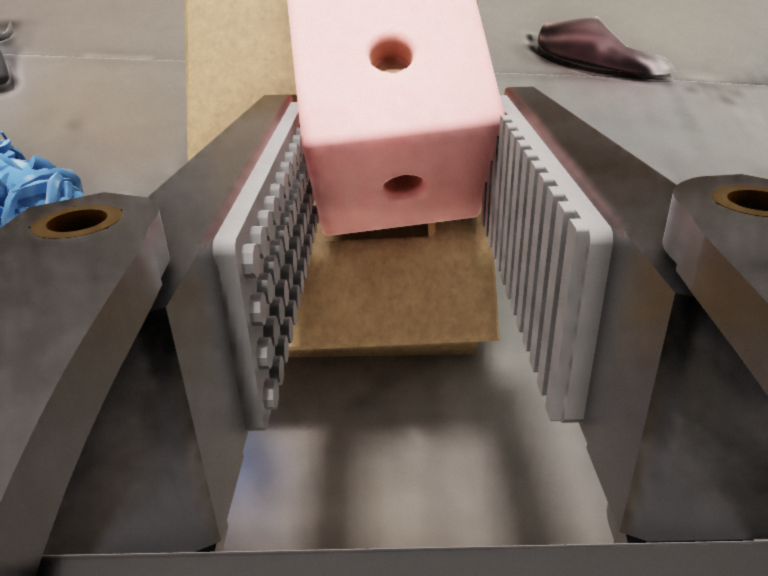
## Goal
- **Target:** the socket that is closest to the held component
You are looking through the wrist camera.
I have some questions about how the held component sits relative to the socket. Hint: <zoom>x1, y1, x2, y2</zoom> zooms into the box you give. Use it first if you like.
<zoom>210, 10, 560, 360</zoom>
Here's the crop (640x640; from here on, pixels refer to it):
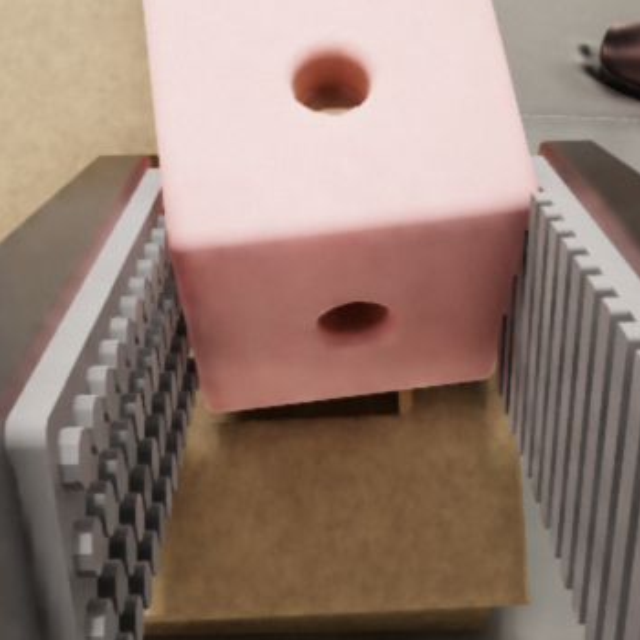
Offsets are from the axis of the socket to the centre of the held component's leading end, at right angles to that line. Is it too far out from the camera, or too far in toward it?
Too far in toward the camera, 0.9 mm.
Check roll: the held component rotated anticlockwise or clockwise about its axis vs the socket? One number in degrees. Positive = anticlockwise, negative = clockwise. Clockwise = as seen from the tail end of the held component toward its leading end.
5
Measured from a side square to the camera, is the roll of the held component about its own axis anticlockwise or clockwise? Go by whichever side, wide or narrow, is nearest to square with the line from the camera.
anticlockwise
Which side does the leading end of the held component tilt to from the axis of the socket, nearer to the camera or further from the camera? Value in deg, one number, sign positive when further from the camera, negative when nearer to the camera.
-16
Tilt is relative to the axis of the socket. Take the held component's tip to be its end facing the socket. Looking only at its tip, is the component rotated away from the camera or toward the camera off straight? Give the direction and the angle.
Toward the camera, 16°
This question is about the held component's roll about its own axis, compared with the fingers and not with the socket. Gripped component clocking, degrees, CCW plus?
+7°
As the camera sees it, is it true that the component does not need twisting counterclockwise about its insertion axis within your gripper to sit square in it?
Yes
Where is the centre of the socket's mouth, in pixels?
(267, 283)
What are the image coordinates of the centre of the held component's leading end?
(331, 276)
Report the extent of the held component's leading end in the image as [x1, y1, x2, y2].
[180, 147, 494, 418]
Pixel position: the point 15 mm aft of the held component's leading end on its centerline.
(331, 187)
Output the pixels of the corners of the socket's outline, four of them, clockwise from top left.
(124, 155), (398, 143), (413, 413), (133, 426)
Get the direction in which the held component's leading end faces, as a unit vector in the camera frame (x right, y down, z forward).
[0.01, 0.36, 0.93]
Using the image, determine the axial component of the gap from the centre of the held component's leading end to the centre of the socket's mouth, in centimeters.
0.43
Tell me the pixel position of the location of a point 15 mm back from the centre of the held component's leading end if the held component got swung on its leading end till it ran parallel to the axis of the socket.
(333, 228)
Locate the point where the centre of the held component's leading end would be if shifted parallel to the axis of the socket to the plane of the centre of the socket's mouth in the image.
(331, 287)
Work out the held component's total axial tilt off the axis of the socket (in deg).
16
